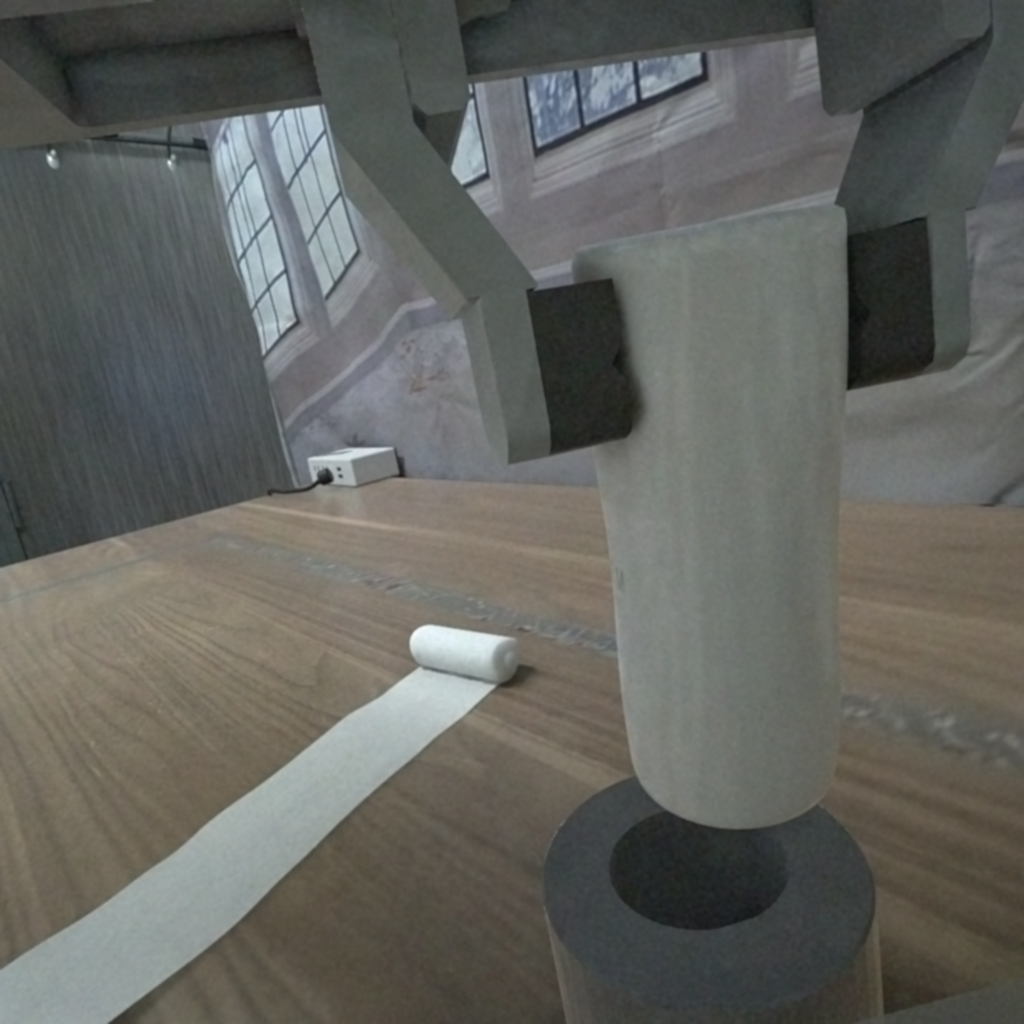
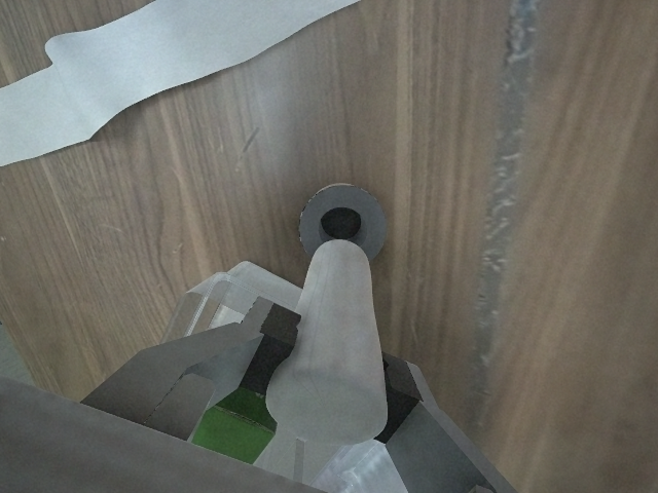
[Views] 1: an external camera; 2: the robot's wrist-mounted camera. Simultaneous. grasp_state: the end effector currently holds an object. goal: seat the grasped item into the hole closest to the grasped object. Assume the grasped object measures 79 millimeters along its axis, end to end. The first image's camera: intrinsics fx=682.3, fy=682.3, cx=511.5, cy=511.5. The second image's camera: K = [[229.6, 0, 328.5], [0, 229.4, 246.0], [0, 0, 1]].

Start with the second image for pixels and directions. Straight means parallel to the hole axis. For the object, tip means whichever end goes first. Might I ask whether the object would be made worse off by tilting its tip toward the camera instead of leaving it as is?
Yes

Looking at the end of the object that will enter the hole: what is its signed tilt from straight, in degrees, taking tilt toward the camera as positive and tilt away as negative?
6.5°

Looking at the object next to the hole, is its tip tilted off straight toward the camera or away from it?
Its tip is tilted off toward the camera.

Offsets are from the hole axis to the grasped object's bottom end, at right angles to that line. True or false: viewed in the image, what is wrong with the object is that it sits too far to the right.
False

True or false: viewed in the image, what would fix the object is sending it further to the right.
True

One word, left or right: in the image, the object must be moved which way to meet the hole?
right

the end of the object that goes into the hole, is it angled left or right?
right

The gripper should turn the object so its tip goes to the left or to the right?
So the tip goes to the left.

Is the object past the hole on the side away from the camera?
Yes

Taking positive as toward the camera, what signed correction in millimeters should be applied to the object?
+11.8 mm
